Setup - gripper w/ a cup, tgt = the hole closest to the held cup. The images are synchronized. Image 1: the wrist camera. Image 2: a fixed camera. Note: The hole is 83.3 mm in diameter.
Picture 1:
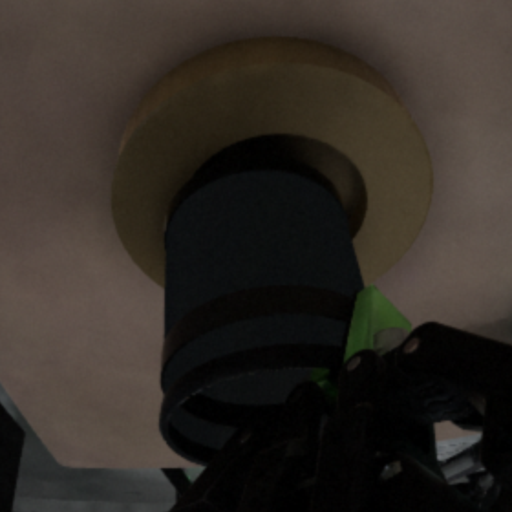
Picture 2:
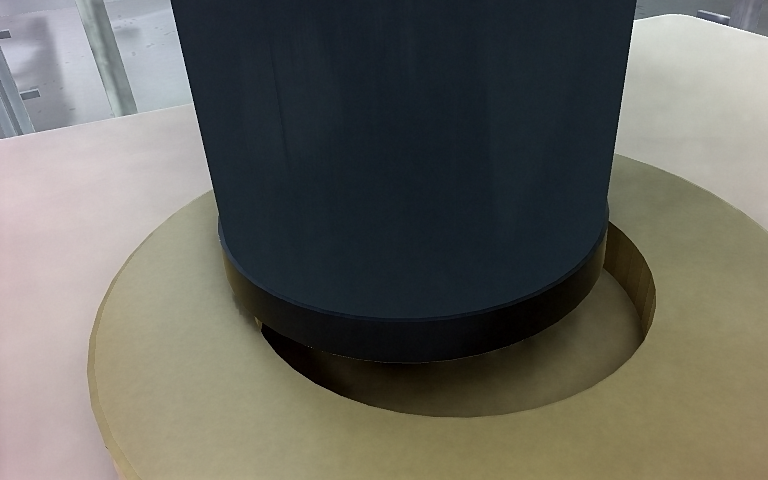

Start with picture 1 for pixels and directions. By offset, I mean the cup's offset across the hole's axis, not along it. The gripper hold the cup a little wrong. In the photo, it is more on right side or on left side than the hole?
Left side
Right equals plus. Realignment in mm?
9.4 mm
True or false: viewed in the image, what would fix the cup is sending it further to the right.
True
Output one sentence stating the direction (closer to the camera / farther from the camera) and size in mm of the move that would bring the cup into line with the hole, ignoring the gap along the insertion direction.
Move it 3.4 mm closer to the camera.
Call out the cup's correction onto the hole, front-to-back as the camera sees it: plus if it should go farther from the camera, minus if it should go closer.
-3.4 mm
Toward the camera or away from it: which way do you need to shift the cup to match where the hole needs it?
Toward
